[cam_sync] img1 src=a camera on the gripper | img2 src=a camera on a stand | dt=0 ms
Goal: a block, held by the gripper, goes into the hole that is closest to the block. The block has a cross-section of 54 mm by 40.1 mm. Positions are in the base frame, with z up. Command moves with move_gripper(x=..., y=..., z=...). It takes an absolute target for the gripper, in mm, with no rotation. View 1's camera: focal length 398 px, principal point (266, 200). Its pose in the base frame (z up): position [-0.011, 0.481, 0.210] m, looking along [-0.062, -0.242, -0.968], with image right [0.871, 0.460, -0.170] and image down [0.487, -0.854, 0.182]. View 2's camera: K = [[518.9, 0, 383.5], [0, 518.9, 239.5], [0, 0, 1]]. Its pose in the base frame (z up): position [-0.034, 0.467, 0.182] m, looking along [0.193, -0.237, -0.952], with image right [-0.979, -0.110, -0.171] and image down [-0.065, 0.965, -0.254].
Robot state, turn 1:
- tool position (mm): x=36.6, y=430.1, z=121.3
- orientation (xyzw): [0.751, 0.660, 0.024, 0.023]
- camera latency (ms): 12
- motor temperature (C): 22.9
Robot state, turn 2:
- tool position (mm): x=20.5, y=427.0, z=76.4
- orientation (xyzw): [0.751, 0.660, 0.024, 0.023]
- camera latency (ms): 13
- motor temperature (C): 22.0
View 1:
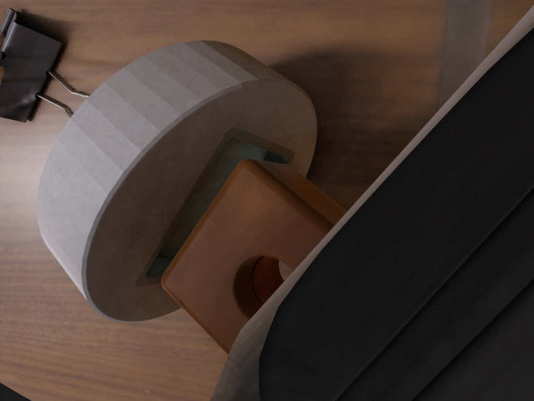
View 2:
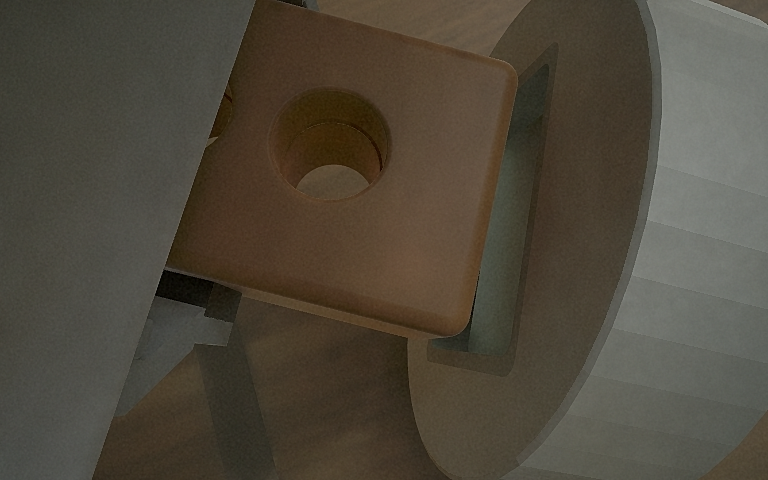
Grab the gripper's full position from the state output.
x=20.5, y=427.0, z=76.4
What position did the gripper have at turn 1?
x=36.6, y=430.1, z=121.3
